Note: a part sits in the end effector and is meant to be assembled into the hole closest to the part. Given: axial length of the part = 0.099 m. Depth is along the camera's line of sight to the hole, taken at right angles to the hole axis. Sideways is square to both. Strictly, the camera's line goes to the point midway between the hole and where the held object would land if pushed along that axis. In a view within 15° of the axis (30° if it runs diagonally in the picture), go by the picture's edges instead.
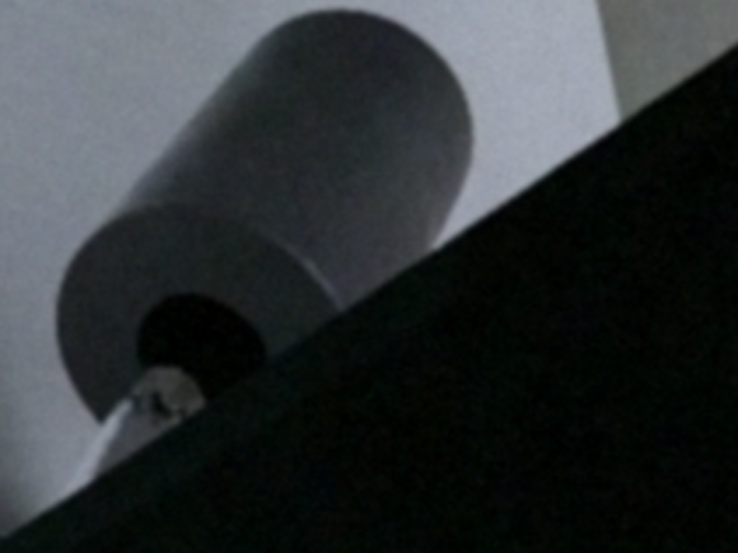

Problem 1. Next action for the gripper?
Swing the part's back end 3° left and 7° away from the camera, pivoting on its leading end. Then guide it straight in.

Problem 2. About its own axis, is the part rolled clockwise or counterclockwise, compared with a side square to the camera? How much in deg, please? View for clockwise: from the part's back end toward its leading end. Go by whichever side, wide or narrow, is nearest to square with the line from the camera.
clockwise, 4°

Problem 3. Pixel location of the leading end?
[177, 380]

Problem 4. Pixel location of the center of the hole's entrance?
[201, 356]

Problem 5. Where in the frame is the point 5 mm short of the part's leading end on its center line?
[160, 413]

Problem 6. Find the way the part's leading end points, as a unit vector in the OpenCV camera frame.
[0.24, -0.50, 0.83]

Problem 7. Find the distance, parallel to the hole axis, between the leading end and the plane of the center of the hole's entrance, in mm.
4.3 mm

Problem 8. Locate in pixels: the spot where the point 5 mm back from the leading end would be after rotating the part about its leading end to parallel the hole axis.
[153, 417]

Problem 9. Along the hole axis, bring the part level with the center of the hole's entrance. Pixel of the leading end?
[197, 351]
